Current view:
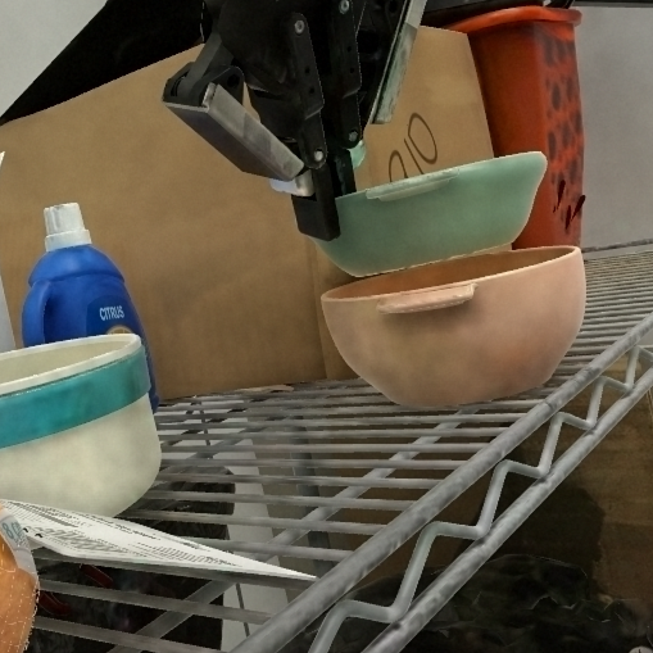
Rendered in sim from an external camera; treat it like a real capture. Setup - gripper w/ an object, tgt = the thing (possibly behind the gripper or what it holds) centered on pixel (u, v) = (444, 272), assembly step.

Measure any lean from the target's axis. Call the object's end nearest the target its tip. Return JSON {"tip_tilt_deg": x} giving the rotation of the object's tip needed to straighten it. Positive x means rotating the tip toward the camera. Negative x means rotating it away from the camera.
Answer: {"tip_tilt_deg": -2.6}
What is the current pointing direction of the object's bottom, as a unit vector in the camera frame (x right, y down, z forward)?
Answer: [0.23, 0.97, -0.03]
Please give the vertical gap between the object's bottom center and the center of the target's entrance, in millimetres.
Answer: 6.0 mm
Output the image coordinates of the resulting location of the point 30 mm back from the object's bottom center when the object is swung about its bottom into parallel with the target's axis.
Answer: (420, 199)
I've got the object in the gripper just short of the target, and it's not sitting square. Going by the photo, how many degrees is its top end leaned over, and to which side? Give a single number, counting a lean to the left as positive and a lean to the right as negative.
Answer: 2.1°
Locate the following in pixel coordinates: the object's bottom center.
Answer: (433, 259)
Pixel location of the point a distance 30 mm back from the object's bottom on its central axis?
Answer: (418, 200)
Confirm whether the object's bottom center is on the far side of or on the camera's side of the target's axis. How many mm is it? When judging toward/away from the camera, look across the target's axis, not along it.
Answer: Can't tell exactly from this view: probably between 6.0 mm to the camera's side and 22.0 mm to the far side. I'd look again from closer, or from another side.
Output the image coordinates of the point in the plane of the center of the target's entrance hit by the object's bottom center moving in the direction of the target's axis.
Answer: (435, 271)
